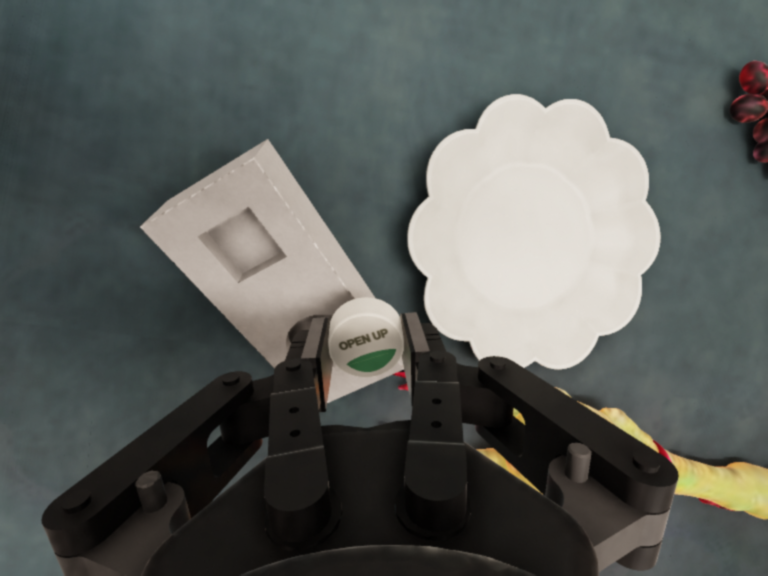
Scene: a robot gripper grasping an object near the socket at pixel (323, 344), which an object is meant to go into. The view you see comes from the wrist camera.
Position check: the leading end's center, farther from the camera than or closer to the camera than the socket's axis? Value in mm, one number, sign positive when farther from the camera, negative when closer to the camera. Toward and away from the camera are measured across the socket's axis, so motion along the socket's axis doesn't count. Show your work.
Leading end at (365, 329), socket at (323, 344)
Gap along the axis ≈ 18.0 mm
Pushed straight in, it lands at (364, 306)
Its miss has a component of 39.6 px closer to the camera
Scale that way ≈ 1.66 px/mm
Offset = 39.6 / 1.66 = 23.9 mm
So: -23.9
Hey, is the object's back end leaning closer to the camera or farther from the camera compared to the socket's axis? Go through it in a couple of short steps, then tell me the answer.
If it were straight, the object would be seen about 38° from end-on
It's seen about 31° from end-on
Its back end leans 38 - 31 = 7° closer to the camera, so its leading end points farther from the camera
So: closer
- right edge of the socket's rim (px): (361, 345)
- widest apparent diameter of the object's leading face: 73 px
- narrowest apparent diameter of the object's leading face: 62 px
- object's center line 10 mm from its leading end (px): (366, 342)
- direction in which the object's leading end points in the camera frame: [-0.05, -0.43, 0.90]
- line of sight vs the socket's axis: 40 deg
